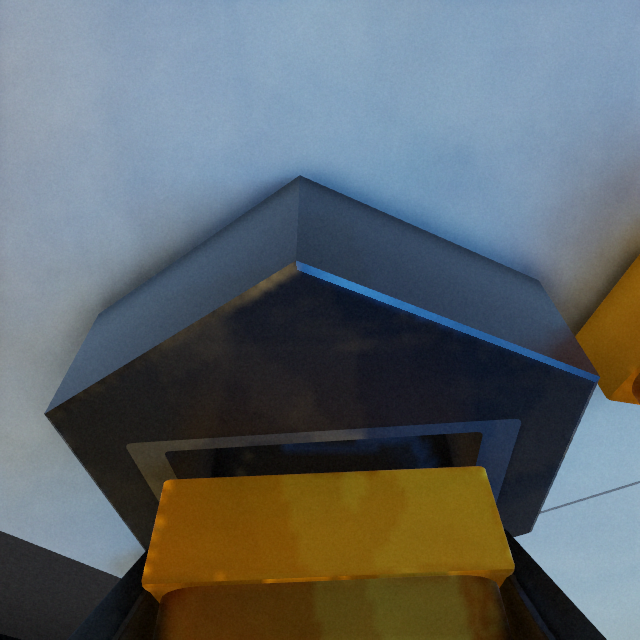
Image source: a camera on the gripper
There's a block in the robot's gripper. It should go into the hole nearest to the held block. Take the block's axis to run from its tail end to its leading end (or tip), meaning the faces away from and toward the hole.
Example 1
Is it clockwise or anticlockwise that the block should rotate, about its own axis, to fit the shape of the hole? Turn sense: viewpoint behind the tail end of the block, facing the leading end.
Anticlockwise
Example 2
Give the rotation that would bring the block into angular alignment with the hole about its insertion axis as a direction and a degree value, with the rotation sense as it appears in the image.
anticlockwise 2.6 deg
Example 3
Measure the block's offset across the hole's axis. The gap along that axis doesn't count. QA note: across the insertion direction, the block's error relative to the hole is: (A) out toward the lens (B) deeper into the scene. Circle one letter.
B
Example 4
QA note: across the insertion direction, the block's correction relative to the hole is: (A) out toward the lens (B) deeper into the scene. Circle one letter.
A
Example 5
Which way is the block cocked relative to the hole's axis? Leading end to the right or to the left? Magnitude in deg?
0.6° left
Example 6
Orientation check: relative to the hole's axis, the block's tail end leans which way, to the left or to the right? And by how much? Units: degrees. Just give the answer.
0.6° right
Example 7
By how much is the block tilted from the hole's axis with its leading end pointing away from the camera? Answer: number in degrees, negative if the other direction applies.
-3.1
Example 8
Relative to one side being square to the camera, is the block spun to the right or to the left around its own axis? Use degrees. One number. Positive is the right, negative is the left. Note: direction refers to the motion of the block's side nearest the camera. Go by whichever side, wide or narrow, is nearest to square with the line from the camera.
-0.7
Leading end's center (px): (326, 507)
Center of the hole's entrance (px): (327, 484)
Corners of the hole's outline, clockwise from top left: (163, 451), (483, 431), (464, 512), (202, 527)
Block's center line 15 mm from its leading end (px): (329, 584)
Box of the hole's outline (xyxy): [163, 431, 483, 527]
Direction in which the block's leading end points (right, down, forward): [-0.03, -0.69, 0.73]
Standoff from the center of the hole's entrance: 4.1 mm
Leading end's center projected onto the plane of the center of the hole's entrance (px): (325, 490)
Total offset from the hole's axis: 2.3 mm
